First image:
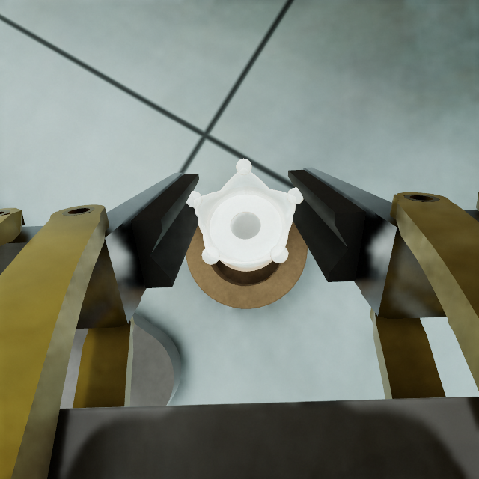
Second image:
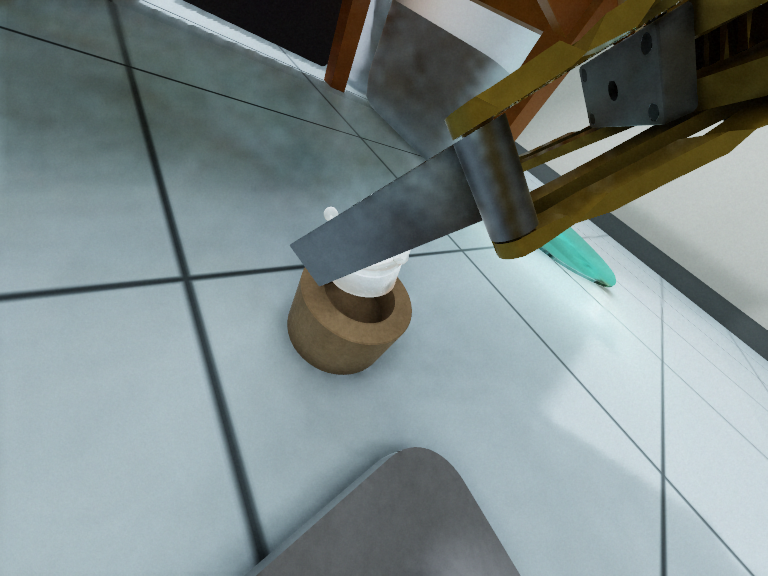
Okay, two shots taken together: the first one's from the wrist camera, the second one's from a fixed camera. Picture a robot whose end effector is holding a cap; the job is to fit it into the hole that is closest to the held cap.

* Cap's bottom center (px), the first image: [246, 236]
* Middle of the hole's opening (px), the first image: [245, 246]
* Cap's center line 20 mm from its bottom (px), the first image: [245, 220]
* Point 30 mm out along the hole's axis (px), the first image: [240, 240]
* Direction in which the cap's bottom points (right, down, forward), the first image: [0.06, 0.35, 0.93]
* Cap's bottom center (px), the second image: [362, 274]
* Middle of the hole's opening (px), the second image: [361, 290]
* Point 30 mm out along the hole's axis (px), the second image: [383, 255]
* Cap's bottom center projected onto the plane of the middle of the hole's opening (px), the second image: [356, 285]
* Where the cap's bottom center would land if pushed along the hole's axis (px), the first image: [247, 238]

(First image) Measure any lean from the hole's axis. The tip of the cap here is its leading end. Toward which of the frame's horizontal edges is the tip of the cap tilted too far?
Toward the bottom edge

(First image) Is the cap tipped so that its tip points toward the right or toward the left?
Its tip points toward the left.

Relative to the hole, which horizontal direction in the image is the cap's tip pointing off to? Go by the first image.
Left

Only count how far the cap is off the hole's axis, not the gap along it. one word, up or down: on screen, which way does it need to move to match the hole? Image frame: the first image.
down

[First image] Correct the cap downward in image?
Yes
